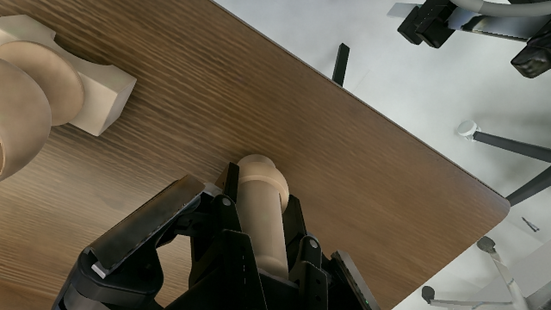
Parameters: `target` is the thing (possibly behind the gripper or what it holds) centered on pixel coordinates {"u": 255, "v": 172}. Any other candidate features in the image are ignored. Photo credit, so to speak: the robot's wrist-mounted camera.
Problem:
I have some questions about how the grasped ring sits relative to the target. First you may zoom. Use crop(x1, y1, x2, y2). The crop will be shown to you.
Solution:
crop(200, 150, 310, 260)
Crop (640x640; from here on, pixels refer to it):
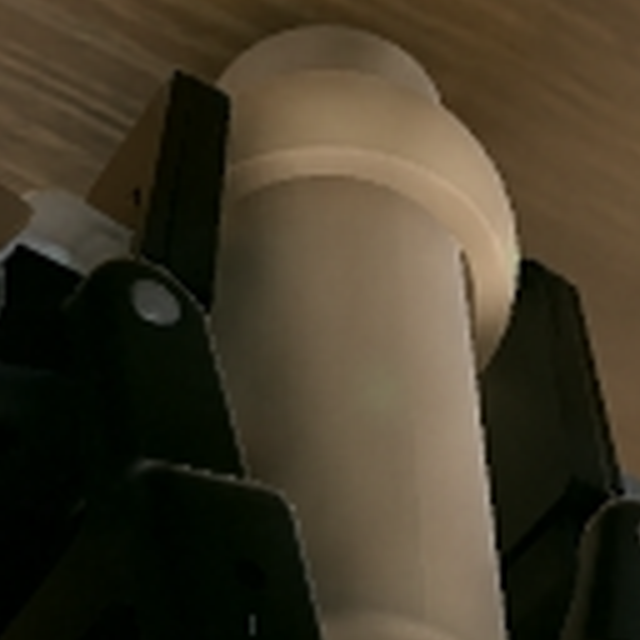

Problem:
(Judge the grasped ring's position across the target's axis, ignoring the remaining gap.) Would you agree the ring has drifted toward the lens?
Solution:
No

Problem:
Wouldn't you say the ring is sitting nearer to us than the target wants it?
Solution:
No
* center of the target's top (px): [325, 130]
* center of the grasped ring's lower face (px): [326, 216]
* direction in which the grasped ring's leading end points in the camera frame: [-0.05, -0.49, 0.87]
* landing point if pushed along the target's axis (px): [325, 143]
